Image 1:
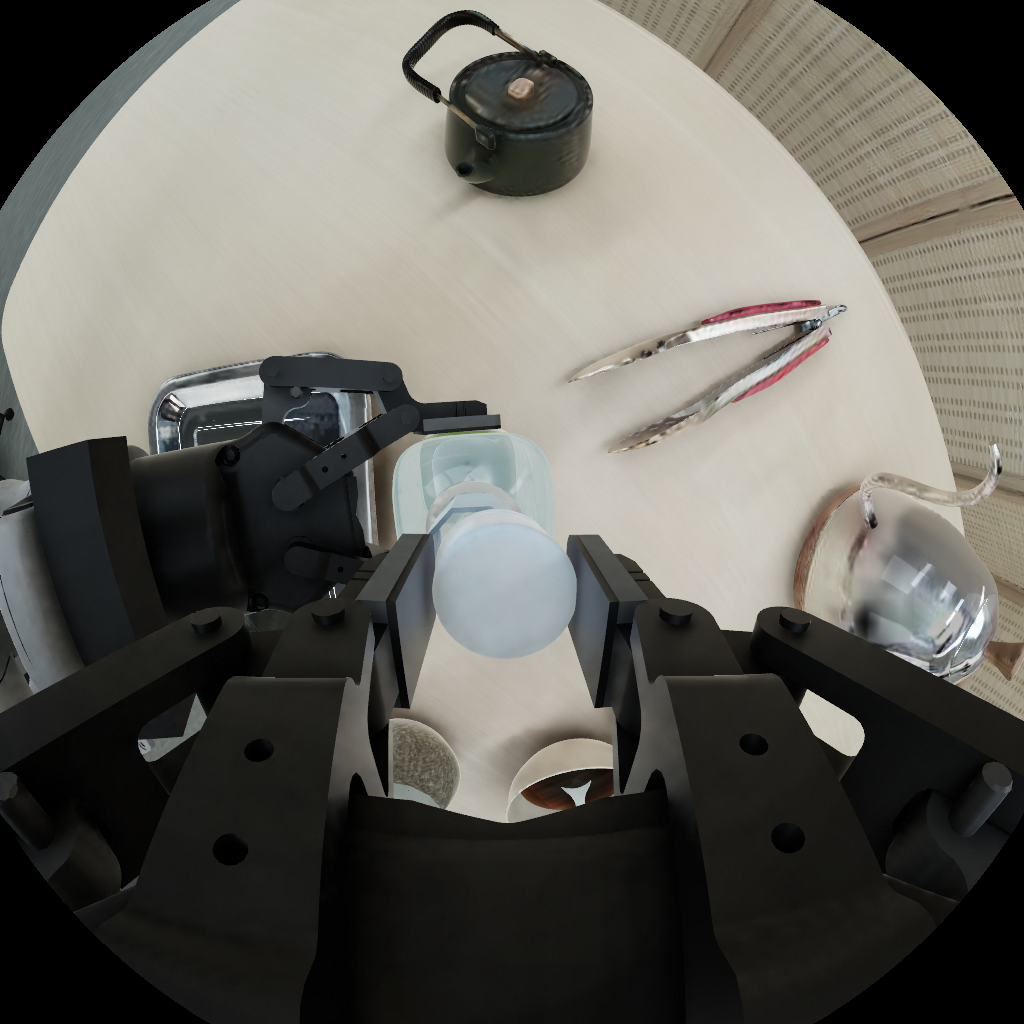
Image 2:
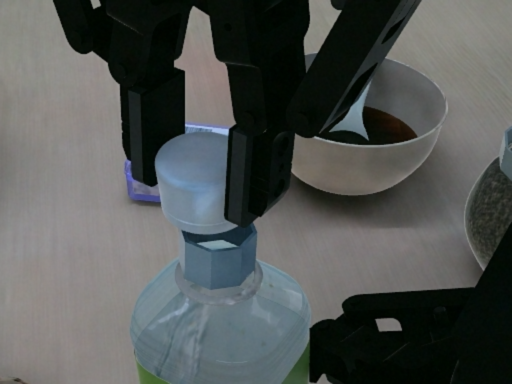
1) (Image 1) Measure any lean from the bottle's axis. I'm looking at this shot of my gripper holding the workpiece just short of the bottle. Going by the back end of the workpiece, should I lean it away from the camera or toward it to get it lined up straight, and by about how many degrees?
Away from the camera, 5°

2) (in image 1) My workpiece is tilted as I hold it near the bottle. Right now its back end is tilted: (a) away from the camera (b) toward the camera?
b

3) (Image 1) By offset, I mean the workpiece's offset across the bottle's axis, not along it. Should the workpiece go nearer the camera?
Yes

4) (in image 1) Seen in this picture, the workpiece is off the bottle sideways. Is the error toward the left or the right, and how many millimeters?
Toward the right, 7 mm
